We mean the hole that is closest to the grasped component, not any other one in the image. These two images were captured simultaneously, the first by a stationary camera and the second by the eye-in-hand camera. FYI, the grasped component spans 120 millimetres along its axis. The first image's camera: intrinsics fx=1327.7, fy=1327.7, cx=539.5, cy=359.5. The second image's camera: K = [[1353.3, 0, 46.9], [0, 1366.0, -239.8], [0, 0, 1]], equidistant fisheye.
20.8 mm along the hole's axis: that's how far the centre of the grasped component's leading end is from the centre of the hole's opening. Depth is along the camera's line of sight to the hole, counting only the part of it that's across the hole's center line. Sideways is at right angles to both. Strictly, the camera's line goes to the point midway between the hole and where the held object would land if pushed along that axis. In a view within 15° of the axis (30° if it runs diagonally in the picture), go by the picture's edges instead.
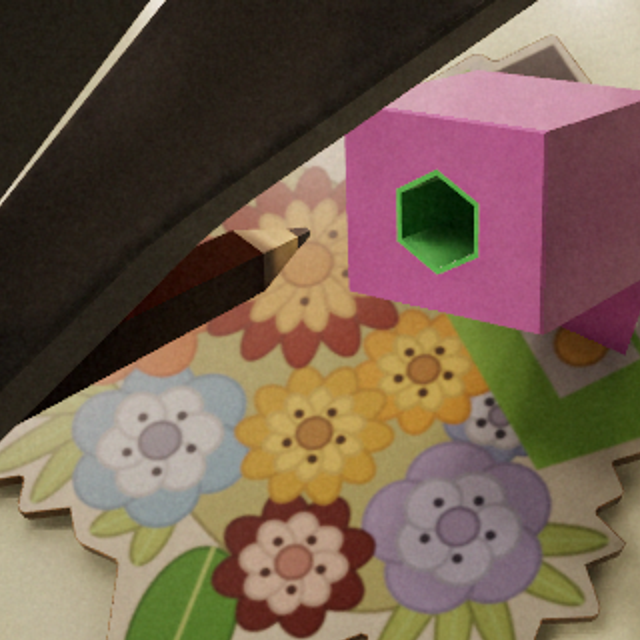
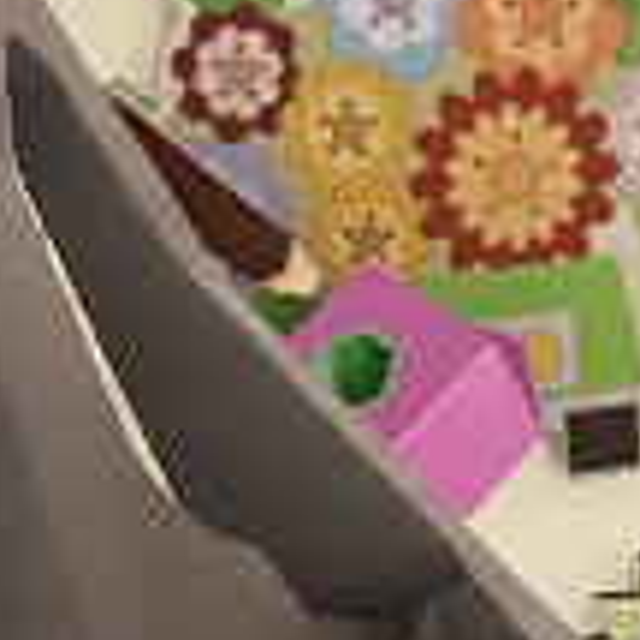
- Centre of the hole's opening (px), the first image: [437, 222]
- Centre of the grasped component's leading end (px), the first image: [308, 231]
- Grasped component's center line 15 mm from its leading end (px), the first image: [231, 269]
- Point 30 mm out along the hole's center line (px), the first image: [267, 288]
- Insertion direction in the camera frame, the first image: [0.51, -0.30, 0.81]
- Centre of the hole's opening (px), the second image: [351, 372]
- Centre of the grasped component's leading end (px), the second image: [325, 297]
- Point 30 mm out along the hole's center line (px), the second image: [265, 256]
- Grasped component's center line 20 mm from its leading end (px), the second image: [238, 233]
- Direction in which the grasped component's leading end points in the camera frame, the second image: [0.60, 0.61, 0.52]
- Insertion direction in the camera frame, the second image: [0.48, 0.74, 0.47]
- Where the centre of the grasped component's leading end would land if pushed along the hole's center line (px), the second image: [380, 374]
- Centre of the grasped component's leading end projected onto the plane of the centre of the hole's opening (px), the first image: [421, 191]

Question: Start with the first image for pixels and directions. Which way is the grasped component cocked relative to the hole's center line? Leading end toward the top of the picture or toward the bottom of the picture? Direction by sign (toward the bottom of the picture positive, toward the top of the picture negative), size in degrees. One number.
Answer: -4

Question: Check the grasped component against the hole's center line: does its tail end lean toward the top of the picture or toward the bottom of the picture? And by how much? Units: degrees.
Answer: 4° down

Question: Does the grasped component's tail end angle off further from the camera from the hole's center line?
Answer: No

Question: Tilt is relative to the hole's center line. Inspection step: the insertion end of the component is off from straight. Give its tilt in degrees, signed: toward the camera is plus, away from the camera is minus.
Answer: -10°
